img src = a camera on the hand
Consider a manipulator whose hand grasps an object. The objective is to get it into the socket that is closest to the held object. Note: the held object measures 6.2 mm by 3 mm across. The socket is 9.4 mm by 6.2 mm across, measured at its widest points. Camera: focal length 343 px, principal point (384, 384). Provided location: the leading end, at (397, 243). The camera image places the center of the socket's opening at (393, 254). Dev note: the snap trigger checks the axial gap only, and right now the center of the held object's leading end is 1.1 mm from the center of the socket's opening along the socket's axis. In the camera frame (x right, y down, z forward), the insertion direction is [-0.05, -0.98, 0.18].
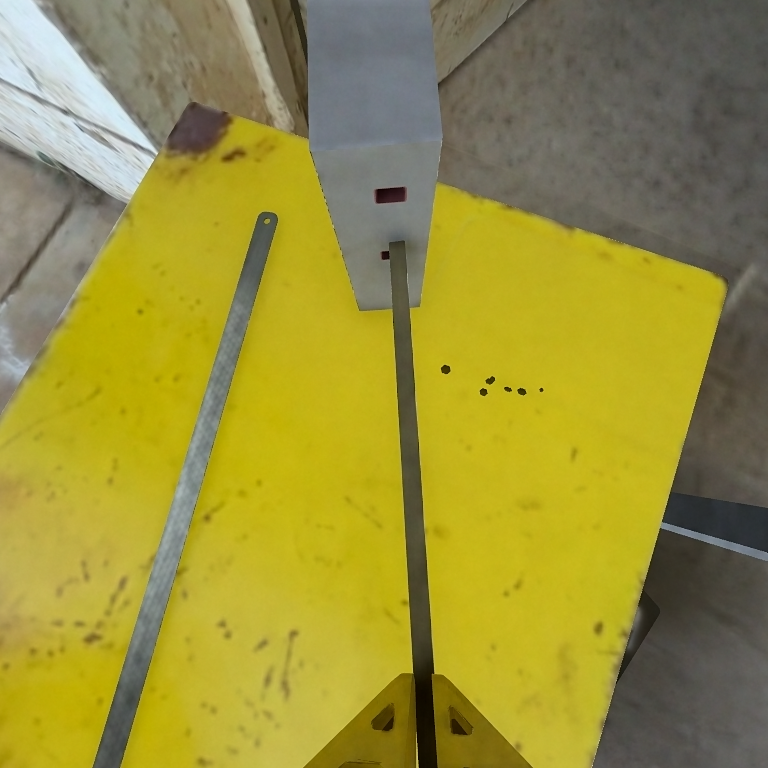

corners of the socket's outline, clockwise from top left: (381, 251), (404, 249), (404, 258), (382, 259)

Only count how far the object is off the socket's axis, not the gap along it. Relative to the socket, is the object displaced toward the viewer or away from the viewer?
Toward the viewer

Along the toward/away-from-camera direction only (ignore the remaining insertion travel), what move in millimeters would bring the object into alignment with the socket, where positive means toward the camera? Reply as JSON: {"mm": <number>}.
{"mm": -9.7}
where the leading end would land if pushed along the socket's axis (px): (396, 240)
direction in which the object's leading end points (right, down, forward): [-0.05, -0.98, 0.20]

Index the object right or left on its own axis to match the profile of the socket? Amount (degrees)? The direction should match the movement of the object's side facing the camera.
Hard to tell from this view: probably between 14° left and 14° right. A closer look or another angle would help.

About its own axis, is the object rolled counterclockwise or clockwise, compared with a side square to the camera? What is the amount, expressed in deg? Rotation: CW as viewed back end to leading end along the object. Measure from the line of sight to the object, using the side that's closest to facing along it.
Hard to tell from this view: probably between 20° clockwise and 8° counterclockwise. I'd look again from closer, or from another side.
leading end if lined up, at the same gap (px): (393, 257)

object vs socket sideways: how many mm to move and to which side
1.8 mm, left
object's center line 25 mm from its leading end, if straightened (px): (401, 305)

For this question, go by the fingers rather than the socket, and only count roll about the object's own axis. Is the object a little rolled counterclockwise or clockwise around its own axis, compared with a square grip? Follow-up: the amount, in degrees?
Hard to tell from this view: probably between 20° clockwise and 8° counterclockwise. I'd look again from closer, or from another side.
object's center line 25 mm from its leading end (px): (400, 304)
